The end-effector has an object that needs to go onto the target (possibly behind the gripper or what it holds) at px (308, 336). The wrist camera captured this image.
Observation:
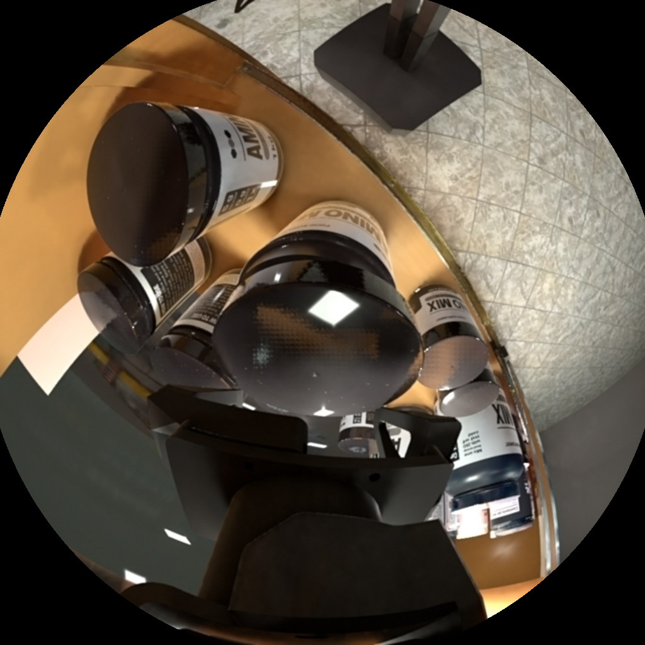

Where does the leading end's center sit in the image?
(318, 348)
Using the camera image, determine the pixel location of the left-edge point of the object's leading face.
(223, 328)
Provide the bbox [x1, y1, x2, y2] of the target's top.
[229, 254, 396, 388]
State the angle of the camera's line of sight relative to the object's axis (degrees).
51 degrees
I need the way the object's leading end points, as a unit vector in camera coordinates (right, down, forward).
[0.07, -0.69, 0.72]
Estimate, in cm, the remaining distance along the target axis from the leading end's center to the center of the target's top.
1.02 cm
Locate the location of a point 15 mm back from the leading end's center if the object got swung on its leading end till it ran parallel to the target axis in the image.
(313, 366)
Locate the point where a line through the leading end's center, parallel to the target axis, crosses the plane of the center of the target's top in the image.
(321, 338)
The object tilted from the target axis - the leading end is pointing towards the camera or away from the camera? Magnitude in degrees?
towards, 4 degrees
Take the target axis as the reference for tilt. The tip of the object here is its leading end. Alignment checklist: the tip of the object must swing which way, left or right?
right
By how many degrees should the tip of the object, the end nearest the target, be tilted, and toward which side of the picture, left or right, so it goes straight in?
6° to the right
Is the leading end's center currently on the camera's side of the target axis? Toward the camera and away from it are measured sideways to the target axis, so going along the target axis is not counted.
yes
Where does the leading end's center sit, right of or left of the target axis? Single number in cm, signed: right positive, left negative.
0.83
